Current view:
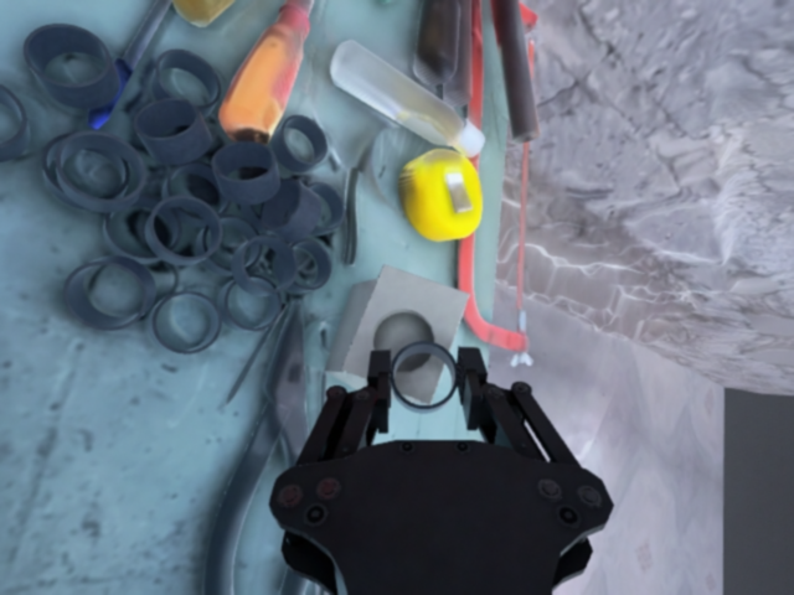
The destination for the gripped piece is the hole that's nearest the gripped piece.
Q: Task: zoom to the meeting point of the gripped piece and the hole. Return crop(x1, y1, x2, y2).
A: crop(310, 230, 580, 500)
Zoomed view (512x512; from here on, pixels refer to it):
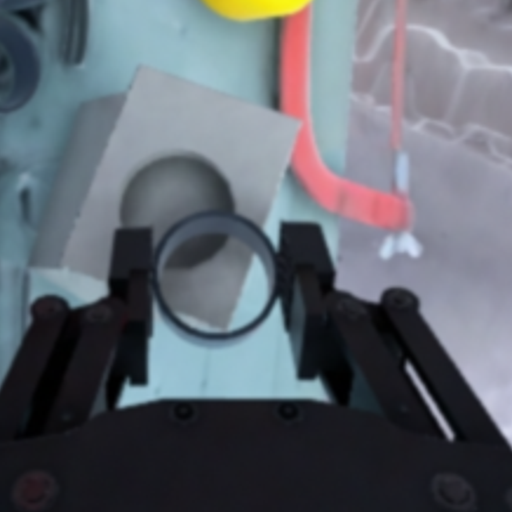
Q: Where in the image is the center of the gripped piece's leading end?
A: (213, 285)
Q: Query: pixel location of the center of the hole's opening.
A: (175, 208)
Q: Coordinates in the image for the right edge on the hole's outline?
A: (235, 207)
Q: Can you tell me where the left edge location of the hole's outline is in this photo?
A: (115, 209)
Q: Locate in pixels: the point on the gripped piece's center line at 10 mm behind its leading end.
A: (215, 276)
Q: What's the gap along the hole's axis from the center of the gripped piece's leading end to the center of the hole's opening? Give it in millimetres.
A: Unclear from nearly end-on: probably 1 to 22 mm. A look from the side would help.
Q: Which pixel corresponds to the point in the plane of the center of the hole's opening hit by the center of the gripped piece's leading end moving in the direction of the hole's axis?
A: (214, 287)
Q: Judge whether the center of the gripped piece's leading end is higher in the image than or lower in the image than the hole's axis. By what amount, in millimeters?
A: Lower, 21 mm
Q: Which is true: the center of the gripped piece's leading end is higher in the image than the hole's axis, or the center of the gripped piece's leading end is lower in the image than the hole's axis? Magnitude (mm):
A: Lower, 21 mm
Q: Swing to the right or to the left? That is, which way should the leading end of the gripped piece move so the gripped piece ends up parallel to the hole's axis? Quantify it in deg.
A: Right, 3°
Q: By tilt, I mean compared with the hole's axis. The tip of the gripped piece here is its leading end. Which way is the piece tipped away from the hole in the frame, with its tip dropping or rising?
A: dropping
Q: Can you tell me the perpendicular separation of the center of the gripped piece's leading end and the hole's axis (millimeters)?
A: 23 mm
